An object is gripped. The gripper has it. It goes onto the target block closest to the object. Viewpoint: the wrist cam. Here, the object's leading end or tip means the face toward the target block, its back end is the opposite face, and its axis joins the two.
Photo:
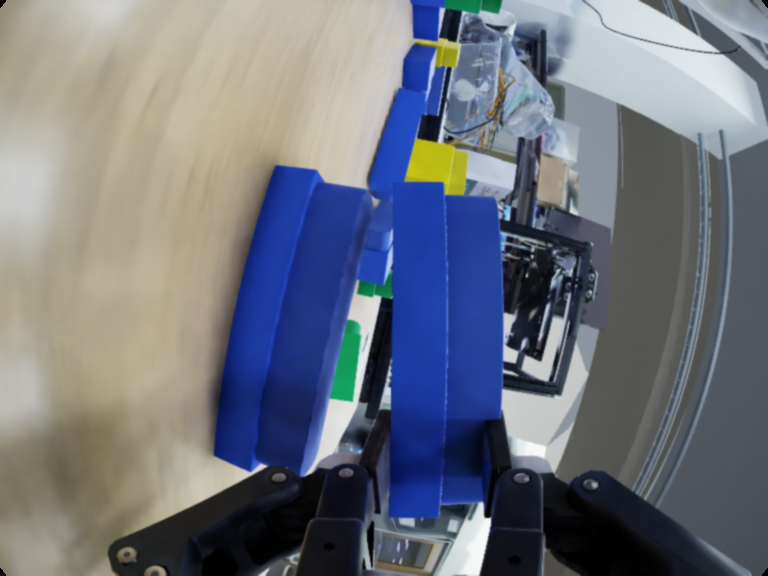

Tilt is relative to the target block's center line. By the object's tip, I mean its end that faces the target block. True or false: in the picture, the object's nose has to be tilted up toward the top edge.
True
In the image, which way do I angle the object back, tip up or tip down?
Tip up
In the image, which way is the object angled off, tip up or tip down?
Tip down
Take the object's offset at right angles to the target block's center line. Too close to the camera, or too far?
Too close.
